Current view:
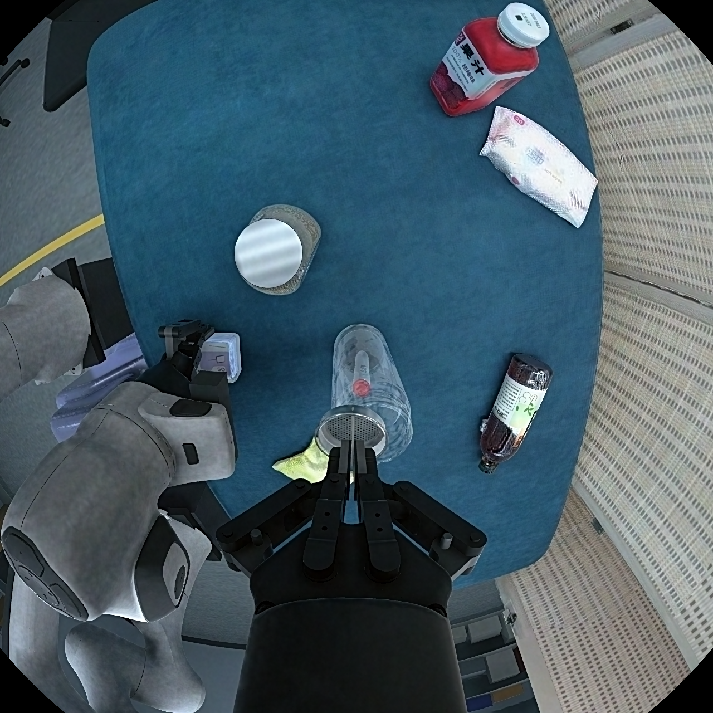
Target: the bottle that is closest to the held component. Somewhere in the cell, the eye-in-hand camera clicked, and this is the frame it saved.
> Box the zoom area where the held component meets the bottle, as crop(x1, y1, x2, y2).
crop(260, 290, 480, 510)
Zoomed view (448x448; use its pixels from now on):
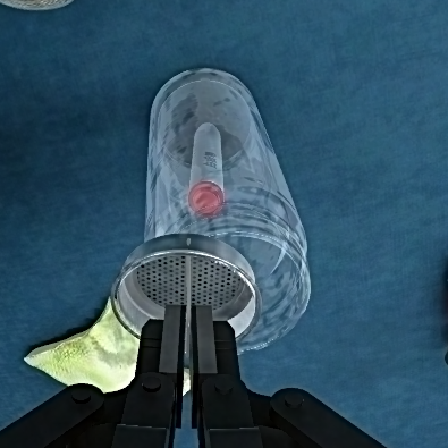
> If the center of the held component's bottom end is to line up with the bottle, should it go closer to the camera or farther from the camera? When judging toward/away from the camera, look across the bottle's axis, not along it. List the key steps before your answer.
Leading end at [188, 278], bottle at [232, 297]
Gap along the axis ≈ 6.2 mm
Pushed straight in, it lands at [187, 268]
Its miss has a component of 34.3 px closer to the camera
Scale that way ≈ 2.21 px/mm
Offset = 34.3 / 2.21 = 15.5 mm
Answer: Farther
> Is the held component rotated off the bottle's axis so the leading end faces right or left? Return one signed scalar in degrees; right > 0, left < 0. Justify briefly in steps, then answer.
Leading end at [188, 278]
10 mm back along its center line: [186, 298]
If it were straight, that would be at [189, 295]
The difference has a component of 3.7 px left
At about 2.96 px/mm, that's 3.7 / 2.96 = 1.2 mm
Its rear end leans asin(1.2 / 10) = 7° that way, so its leading end points right
Answer: 7
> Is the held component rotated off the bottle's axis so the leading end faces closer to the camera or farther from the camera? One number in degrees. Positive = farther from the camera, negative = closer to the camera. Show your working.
Leading end at [188, 278]
10 mm back along its center line: [186, 298]
If it were straight, that would be at [189, 295]
The difference has a component of 3.6 px farther from the camera
At about 2.35 px/mm, that's 3.6 / 2.35 = 1.5 mm
Its rear end leans asin(1.5 / 10) = 9° that way, so its leading end points closer to the camera
Answer: -9
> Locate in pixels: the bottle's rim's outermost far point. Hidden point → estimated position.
[237, 350]
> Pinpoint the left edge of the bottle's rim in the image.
[160, 305]
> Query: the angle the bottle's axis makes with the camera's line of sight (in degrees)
37°
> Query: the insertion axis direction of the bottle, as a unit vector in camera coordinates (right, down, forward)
[-0.05, -0.38, 0.92]
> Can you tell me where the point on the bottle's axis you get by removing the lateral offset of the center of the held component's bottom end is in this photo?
[234, 307]
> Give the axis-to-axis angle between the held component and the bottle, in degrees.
11°
